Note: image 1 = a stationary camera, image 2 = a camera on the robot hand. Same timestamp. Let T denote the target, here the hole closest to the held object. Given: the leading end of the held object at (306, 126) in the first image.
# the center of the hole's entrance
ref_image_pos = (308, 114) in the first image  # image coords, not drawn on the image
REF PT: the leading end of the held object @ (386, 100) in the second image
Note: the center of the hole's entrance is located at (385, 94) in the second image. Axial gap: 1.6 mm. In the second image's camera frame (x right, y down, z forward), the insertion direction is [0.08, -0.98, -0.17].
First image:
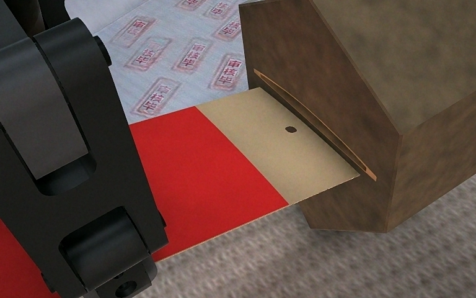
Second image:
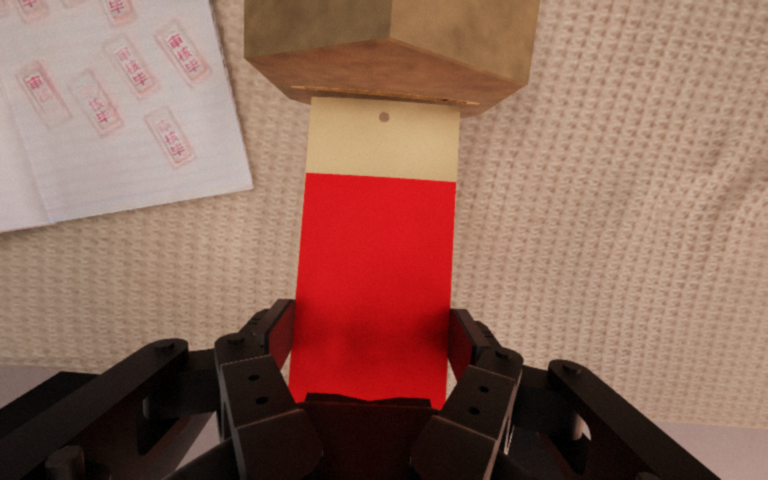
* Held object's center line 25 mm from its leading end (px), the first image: (260, 142)
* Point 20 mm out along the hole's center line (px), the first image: (270, 135)
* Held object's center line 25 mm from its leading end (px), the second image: (382, 153)
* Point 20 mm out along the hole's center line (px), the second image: (382, 140)
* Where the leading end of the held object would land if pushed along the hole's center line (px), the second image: (386, 97)
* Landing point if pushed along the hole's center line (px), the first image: (309, 124)
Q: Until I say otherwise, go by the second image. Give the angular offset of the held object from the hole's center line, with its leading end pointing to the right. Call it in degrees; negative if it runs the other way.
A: -1
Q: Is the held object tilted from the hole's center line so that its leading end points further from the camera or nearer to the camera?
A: Further
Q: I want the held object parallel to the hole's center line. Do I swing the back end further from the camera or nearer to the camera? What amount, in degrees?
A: Further, 14°
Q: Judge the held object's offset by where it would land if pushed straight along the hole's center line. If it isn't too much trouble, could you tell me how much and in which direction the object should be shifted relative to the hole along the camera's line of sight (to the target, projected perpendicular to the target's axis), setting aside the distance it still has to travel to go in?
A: 5.5 mm toward the camera
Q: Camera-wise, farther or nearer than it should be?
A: Farther
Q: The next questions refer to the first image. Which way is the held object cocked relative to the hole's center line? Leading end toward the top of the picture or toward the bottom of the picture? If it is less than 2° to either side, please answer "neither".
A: Down
